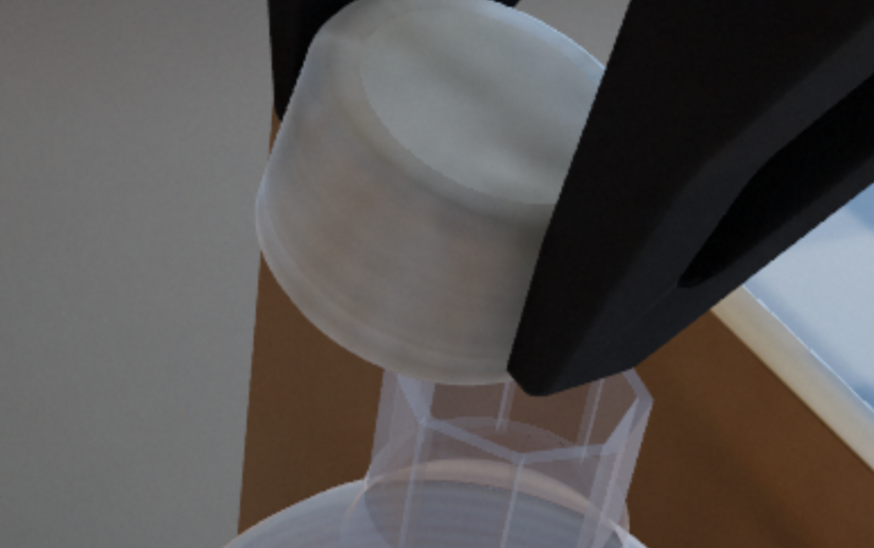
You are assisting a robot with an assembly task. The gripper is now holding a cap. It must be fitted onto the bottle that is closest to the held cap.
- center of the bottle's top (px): (522, 378)
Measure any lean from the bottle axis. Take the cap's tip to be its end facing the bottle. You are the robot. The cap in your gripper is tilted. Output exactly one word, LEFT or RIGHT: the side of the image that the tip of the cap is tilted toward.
LEFT
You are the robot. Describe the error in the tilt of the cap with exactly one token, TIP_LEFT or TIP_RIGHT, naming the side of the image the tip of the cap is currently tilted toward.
TIP_LEFT
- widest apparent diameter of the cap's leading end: 323 px
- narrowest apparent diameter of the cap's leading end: 213 px
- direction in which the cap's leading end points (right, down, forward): [-0.46, 0.57, 0.68]
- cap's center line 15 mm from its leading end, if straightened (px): (447, 114)
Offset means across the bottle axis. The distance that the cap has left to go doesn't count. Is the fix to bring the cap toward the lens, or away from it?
Toward the lens, 2 mm.
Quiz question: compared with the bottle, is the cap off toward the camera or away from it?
Away from it
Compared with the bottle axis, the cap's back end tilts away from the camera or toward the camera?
toward
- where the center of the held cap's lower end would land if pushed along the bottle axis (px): (411, 344)
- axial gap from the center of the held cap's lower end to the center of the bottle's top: 9 mm
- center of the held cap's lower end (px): (423, 266)
